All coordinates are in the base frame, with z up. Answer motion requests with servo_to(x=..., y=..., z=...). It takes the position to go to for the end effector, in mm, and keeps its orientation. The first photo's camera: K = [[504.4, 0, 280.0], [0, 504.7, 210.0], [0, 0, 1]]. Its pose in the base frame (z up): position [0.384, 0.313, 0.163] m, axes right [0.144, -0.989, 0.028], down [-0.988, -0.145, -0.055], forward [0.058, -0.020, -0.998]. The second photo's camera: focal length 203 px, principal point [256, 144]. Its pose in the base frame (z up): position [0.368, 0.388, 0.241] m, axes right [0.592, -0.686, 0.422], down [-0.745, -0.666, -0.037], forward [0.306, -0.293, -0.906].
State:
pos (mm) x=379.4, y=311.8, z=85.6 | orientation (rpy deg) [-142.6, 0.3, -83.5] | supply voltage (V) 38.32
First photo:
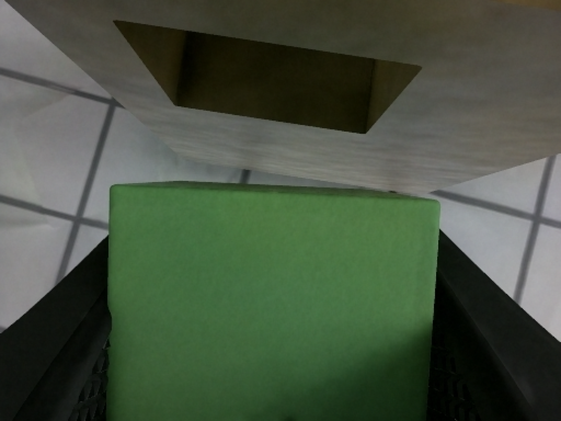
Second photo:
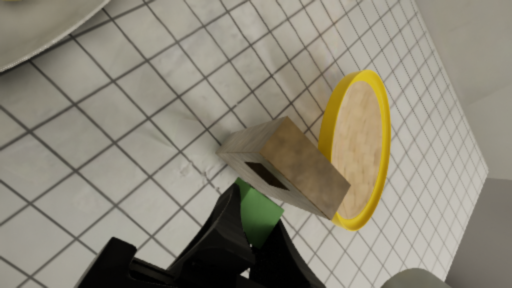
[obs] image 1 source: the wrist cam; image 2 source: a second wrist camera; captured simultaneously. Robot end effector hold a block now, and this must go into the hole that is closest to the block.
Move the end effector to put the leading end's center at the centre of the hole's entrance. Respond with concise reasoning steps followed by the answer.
Now at x=379.4, y=311.8, z=85.6
Move by x=14.0, y=2.8, z=-3.9
x: 379.4 + 14.0 = 393.4
y: 311.8 + 2.8 = 314.6
z: 85.6 - 3.9 = 81.7
Answer: servo_to(x=393.4, y=314.6, z=81.7)
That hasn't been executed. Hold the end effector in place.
servo_to(x=379.4, y=311.8, z=85.6)
